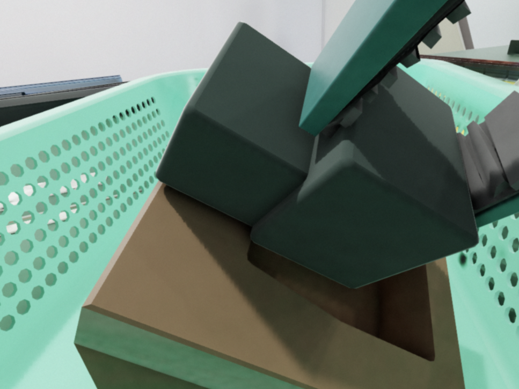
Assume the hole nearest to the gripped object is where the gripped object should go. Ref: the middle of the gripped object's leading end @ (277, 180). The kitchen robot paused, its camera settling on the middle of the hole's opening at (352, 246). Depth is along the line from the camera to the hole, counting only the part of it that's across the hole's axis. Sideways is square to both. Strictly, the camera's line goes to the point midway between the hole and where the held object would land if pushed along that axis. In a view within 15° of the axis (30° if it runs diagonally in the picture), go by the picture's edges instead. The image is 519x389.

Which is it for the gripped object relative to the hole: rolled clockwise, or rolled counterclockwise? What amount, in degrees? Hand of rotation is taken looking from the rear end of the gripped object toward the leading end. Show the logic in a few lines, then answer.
Across its leading end, its midline runs from (181, 128) to (357, 224)
Matched to the hole, that would run from (182, 126) to (357, 226)
So it's rolled about 1° counterclockwise
=> 1° counterclockwise

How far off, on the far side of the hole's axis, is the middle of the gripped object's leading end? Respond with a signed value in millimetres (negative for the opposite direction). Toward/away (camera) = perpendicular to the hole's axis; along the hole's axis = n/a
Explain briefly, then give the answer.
Leading end at (277, 180), hole at (352, 246)
Gap along the axis ≈ 1.3 mm
Pushed straight in, it lands at (275, 183)
Its miss has a component of 22.2 px towards the camera
Scale that way ≈ 2.28 px/mm
Offset = 22.2 / 2.28 = 9.7 mm
=> -9.7

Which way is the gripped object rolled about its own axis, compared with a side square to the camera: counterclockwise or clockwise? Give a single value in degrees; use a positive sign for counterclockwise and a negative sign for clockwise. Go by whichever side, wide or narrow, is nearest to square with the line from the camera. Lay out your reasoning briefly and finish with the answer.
Across its leading end, its midline runs from (181, 128) to (357, 224)
Square to the camera, that would run from (205, 105) to (349, 255)
So it's rolled about 23° counterclockwise
=> 23

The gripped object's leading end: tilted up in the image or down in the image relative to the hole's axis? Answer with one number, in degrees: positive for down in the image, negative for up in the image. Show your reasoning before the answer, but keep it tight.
Leading end at (277, 180)
20 mm back along its center line: (317, 142)
If it were straight, that would be at (316, 140)
The difference has a component of 2.6 px down in the image
At about 3.89 px/mm, that's 2.6 / 3.89 = 0.7 mm
Its rear end leans asin(0.7 / 20) = 2° that way, so its leading end points up in the image
=> -2

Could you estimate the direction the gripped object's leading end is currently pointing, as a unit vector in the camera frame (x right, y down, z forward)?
[-0.50, 0.46, 0.74]
